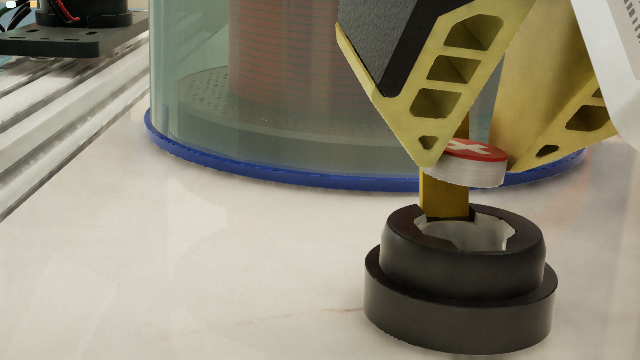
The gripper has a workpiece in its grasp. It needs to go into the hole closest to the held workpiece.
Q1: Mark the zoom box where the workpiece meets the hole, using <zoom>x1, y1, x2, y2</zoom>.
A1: <zoom>370, 100, 560, 290</zoom>
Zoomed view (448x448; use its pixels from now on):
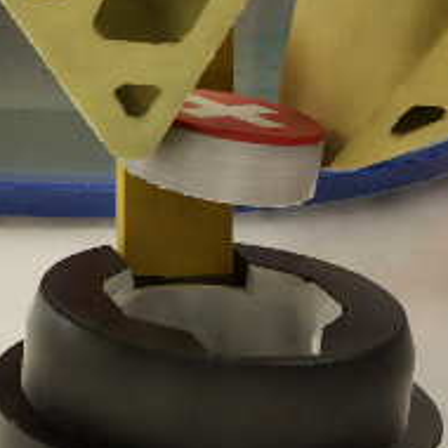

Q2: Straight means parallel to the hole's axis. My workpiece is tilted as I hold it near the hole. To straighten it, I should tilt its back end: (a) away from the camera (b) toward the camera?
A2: b

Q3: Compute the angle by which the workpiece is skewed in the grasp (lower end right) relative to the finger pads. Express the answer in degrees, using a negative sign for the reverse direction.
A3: 0

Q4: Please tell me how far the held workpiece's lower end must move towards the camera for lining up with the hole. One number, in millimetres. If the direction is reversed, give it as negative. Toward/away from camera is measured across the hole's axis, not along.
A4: +4

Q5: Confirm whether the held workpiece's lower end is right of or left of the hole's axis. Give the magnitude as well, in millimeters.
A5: 3 mm left

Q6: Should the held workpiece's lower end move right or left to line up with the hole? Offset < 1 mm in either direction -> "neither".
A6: right

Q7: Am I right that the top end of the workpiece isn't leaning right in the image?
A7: No

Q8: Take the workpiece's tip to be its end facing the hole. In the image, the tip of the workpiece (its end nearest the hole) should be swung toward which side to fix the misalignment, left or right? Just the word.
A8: right

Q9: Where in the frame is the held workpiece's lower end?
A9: (215, 179)

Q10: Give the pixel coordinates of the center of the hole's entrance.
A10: (227, 301)

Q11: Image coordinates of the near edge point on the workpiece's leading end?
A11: (213, 201)

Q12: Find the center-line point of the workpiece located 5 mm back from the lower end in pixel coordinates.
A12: (223, 136)

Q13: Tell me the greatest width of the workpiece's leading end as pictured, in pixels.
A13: 197

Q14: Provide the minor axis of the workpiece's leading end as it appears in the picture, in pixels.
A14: 43

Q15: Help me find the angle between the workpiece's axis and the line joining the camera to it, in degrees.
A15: 77

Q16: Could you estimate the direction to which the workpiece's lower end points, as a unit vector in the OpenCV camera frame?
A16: [-0.14, 0.96, 0.25]

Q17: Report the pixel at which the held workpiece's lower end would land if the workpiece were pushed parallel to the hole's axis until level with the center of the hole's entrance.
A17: (205, 286)
